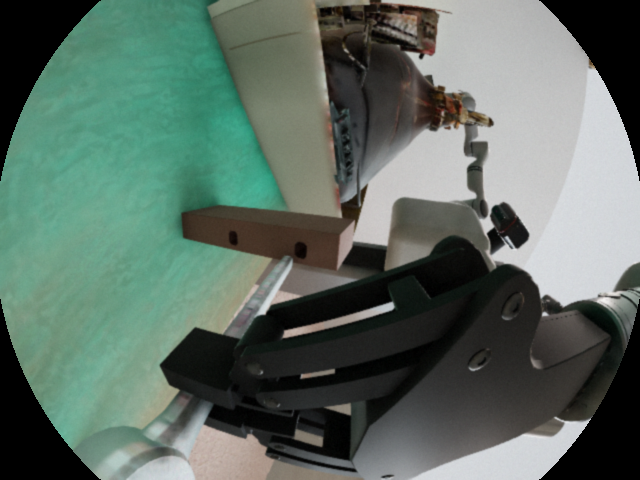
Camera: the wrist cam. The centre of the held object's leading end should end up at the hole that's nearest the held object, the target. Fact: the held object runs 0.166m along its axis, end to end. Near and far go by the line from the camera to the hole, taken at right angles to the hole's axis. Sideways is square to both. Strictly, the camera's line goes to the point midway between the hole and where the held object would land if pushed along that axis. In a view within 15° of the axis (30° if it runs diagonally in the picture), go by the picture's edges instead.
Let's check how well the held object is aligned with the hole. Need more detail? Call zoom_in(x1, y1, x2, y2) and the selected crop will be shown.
zoom_in(230, 200, 330, 300)
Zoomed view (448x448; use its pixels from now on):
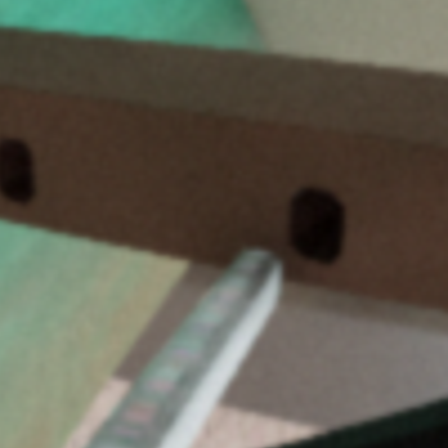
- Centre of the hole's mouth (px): (315, 225)
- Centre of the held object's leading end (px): (259, 276)
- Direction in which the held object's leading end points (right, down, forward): [0.09, -0.24, 0.97]
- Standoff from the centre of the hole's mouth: 3.8 mm
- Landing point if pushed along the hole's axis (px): (269, 268)
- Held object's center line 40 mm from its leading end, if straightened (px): (116, 385)
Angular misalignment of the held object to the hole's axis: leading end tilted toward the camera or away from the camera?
Away
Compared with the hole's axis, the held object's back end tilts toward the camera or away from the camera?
Toward
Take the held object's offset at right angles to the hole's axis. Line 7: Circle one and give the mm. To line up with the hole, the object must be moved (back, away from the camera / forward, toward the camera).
Forward, toward the camera, 11.2 mm
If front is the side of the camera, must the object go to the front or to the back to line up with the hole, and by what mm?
To the front, 11.2 mm.
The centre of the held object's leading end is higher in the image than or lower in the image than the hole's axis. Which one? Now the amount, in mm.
Lower, 1.0 mm
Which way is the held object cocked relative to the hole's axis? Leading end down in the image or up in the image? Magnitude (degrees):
Up, 7°
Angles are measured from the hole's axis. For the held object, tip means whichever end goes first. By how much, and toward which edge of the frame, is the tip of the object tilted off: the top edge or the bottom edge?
7° toward the top edge
